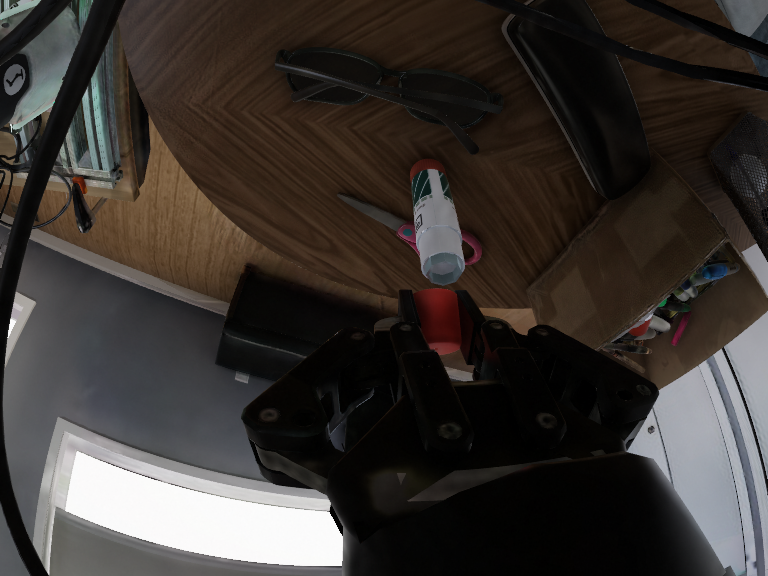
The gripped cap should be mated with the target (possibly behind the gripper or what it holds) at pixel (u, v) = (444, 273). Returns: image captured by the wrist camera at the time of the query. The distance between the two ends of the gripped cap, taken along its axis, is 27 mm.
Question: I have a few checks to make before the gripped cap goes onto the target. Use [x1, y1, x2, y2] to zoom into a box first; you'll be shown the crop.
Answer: [390, 250, 530, 390]
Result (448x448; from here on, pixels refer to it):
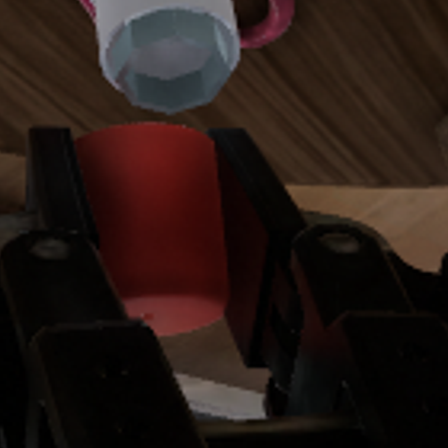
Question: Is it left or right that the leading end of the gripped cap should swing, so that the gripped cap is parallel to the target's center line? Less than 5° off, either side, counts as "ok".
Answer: ok
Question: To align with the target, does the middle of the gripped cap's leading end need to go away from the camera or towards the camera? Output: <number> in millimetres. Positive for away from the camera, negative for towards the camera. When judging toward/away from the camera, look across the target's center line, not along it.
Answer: -6.4
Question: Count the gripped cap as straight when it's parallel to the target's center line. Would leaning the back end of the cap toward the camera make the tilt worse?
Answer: No
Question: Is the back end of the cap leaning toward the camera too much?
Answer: No
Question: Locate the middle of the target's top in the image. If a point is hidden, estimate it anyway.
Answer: [173, 76]
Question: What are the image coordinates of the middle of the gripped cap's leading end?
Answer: [136, 158]
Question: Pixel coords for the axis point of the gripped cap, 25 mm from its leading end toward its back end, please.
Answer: [148, 308]
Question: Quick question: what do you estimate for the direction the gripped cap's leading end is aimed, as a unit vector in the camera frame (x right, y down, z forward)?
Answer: [-0.02, -0.89, 0.45]
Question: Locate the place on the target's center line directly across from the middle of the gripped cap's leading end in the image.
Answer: [180, 128]
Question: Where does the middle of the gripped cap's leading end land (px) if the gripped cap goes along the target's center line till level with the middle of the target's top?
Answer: [131, 107]
